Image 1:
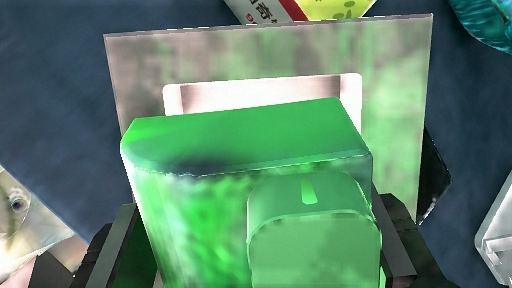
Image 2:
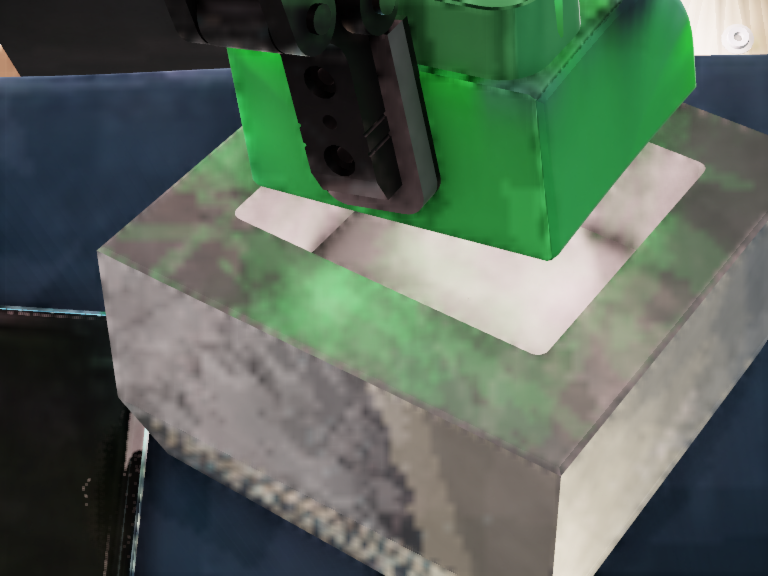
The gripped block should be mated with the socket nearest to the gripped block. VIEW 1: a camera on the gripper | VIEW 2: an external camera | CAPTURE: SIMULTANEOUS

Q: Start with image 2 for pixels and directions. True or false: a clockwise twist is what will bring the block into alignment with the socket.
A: True
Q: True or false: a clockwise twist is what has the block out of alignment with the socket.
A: False
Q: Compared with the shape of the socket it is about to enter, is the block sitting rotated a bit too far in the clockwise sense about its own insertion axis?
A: No
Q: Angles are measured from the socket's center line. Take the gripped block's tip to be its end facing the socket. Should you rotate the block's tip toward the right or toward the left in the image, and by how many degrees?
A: Toward the left, 7°
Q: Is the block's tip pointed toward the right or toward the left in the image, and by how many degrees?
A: Toward the right, 7°
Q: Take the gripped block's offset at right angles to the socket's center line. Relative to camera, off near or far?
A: Far
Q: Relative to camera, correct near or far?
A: Near
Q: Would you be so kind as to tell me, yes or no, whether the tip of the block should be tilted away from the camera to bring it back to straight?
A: Yes
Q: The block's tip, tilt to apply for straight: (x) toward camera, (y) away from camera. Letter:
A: y
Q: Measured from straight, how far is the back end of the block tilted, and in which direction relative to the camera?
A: 5°, away from the camera
